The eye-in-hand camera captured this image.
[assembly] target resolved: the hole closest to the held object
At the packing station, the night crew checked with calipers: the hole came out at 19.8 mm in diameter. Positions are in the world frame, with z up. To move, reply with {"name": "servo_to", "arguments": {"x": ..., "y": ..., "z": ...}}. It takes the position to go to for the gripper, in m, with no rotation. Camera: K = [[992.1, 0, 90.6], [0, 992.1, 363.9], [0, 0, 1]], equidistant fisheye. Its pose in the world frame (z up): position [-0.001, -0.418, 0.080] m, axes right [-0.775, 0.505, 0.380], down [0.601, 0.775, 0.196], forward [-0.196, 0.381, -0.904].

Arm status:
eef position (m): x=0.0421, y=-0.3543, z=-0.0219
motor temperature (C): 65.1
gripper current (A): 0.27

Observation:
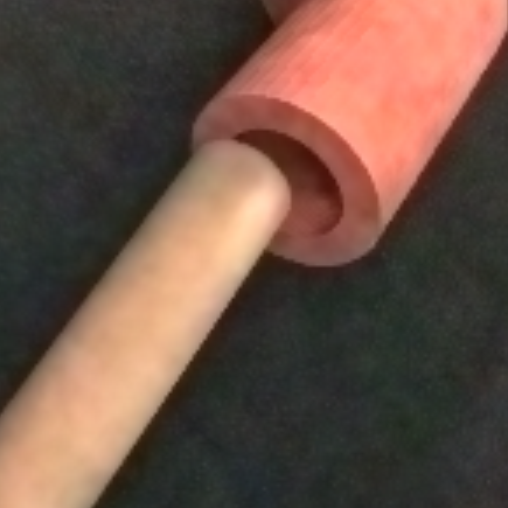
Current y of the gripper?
-0.3543 m

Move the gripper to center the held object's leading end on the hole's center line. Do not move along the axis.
{"name": "servo_to", "arguments": {"x": 0.0413, "y": -0.3492, "z": -0.0210}}

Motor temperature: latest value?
65.1 C
